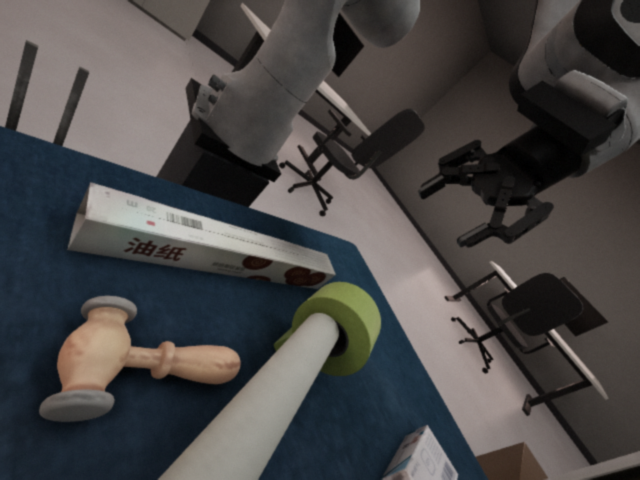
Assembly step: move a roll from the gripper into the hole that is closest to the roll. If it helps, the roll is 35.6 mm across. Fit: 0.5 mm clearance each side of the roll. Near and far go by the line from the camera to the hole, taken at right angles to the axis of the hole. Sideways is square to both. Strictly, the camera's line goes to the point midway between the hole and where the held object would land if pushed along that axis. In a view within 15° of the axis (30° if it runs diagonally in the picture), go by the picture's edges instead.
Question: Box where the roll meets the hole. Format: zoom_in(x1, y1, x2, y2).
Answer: zoom_in(220, 290, 380, 450)
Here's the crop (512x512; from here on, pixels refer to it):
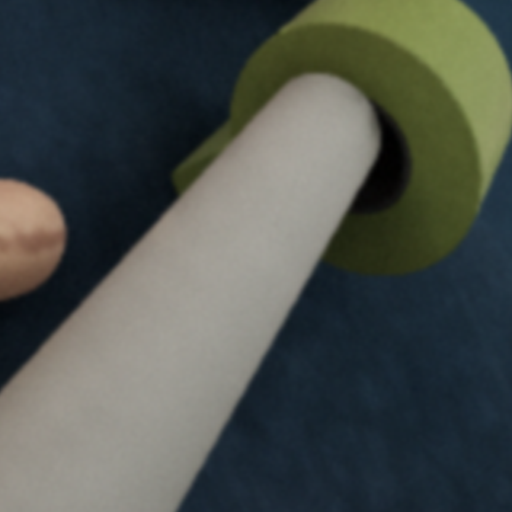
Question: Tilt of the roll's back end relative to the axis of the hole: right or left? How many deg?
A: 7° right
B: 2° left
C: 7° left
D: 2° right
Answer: D
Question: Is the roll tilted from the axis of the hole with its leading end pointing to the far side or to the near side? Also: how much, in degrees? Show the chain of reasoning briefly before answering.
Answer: Leading end at (324, 129)
50 mm back along its center line: (260, 215)
If it were straight, that would be at (245, 222)
The difference has a component of 14.4 px to the near side
At about 3.05 px/mm, that's 14.4 / 3.05 = 4.7 mm
Its back end leans asin(4.7 / 50) = 5° that way, so its leading end points to the far side
So: 5° to the far side
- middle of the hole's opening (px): (347, 152)
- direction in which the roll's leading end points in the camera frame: [0.32, -0.13, 0.94]
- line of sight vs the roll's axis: 32°
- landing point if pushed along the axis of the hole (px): (328, 124)
